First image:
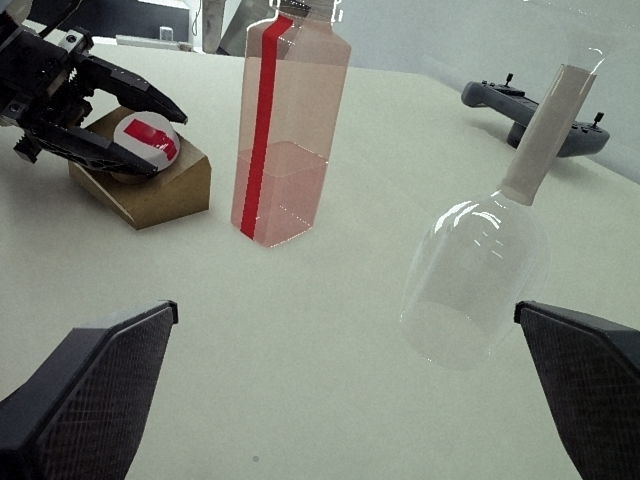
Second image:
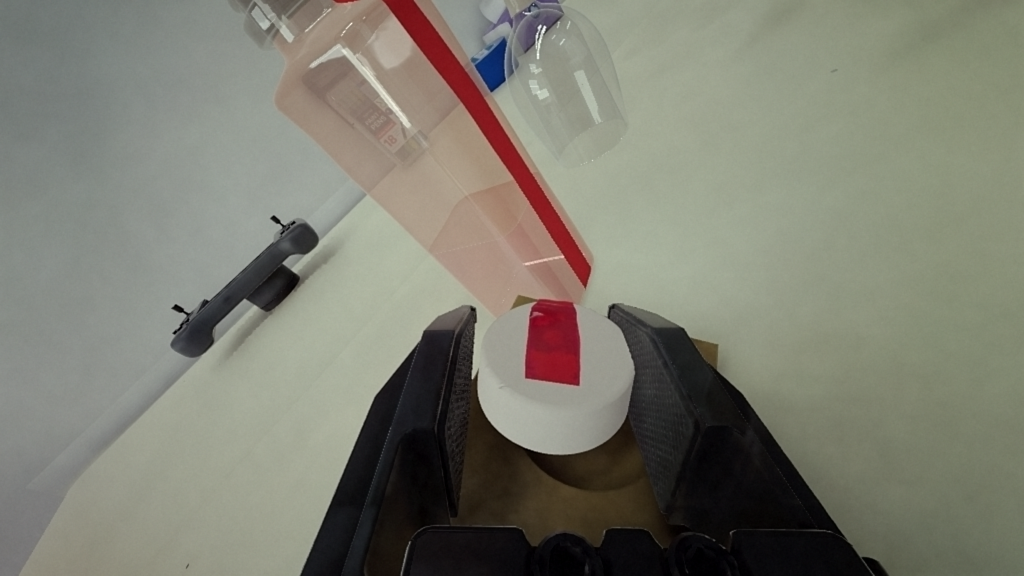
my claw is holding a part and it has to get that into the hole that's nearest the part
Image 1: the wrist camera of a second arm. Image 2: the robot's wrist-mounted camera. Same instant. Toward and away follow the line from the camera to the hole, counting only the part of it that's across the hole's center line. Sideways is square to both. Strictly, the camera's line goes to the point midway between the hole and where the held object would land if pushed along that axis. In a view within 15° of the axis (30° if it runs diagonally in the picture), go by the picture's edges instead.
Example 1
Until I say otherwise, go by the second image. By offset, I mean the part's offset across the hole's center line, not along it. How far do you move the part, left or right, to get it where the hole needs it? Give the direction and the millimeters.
9.8 mm right
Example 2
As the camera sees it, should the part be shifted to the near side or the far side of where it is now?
the near side
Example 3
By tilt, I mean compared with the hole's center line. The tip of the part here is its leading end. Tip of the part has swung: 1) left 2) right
1
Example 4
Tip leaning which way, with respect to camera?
Toward the camera.
